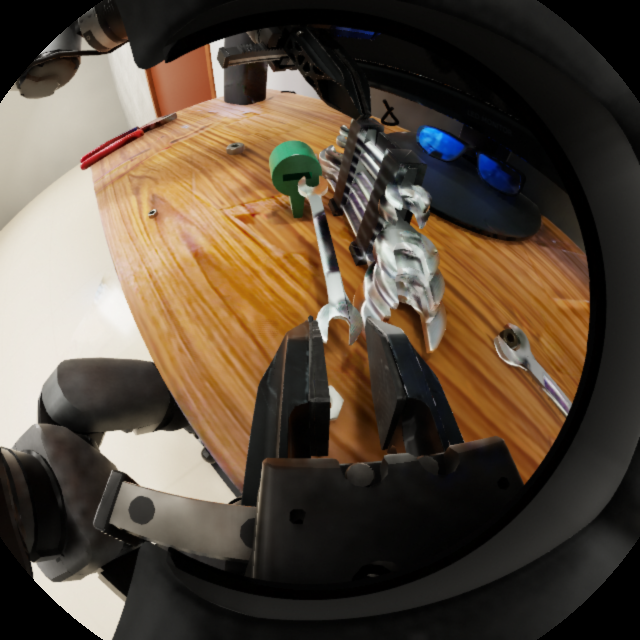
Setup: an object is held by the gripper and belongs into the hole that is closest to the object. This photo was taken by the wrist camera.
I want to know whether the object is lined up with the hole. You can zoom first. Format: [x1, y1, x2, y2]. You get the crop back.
[250, 110, 400, 260]
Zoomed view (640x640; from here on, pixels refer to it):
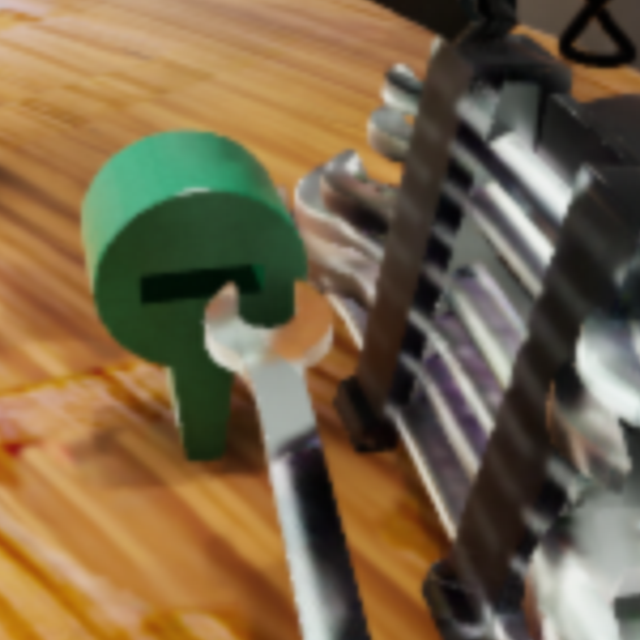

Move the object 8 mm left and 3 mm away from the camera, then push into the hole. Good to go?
Not yet. Swing the object's back end 6 degrees right and 7 degrees toward the camera, pivoting on its leading end. Turn it 3 degrees clockwise, as seen from its back end. Then make that move, and slide it straight in.

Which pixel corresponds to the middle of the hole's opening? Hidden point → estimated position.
[202, 283]

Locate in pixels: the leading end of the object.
[262, 290]

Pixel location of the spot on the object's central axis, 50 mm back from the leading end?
[320, 570]

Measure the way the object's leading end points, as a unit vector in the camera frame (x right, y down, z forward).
[-0.15, -0.93, 0.34]

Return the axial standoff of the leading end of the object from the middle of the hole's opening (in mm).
12 mm

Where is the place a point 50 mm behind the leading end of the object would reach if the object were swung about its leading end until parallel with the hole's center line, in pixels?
[353, 521]

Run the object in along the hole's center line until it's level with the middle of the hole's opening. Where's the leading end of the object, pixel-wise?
[245, 250]
